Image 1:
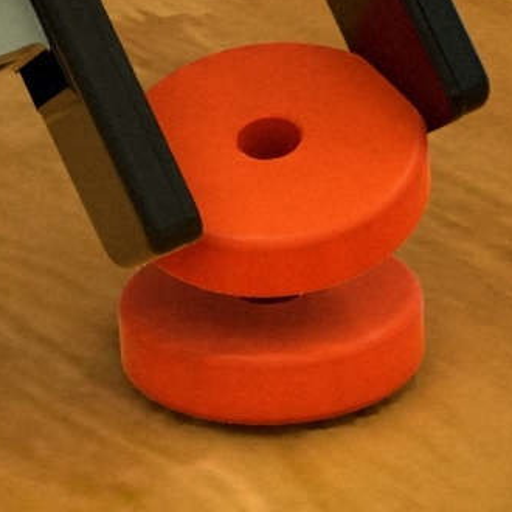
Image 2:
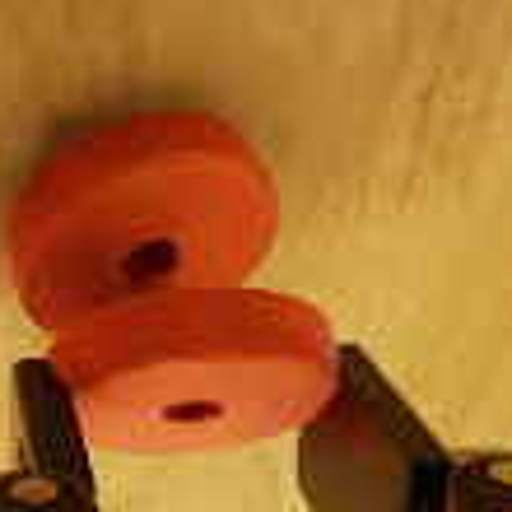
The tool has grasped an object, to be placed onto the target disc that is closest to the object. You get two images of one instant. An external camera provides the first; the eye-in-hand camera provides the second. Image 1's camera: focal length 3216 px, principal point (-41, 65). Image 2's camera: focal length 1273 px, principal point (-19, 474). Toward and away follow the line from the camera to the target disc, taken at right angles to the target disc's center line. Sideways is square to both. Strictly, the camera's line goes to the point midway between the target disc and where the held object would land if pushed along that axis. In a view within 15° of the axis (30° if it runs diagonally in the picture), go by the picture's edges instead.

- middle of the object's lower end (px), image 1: (275, 195)
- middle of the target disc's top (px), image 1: (269, 288)
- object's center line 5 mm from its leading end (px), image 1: (272, 164)
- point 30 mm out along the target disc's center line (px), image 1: (258, 63)
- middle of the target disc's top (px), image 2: (151, 261)
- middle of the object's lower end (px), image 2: (185, 344)
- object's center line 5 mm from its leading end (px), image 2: (189, 379)
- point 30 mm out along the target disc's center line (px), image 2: (228, 441)
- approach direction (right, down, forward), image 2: [-0.25, -0.83, 0.50]
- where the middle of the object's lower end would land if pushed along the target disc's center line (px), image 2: (153, 269)
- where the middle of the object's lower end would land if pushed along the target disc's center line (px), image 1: (280, 293)
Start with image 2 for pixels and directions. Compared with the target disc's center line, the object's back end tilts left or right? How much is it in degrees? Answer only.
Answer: 16° left
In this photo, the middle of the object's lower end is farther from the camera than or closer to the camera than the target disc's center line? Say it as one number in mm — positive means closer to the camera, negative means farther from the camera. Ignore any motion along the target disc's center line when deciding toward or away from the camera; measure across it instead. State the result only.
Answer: -2
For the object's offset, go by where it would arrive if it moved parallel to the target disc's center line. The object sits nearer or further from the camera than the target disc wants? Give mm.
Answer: Further, 2 mm.
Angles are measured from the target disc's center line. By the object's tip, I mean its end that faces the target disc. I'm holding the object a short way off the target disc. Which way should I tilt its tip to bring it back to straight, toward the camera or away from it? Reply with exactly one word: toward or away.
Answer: away
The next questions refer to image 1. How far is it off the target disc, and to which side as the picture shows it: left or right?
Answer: 1 mm to the right
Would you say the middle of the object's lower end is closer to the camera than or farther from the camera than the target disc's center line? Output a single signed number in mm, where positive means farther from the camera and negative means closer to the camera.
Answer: -1
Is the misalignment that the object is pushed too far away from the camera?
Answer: No
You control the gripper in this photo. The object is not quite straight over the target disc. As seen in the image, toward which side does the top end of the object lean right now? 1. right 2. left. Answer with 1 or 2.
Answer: 2
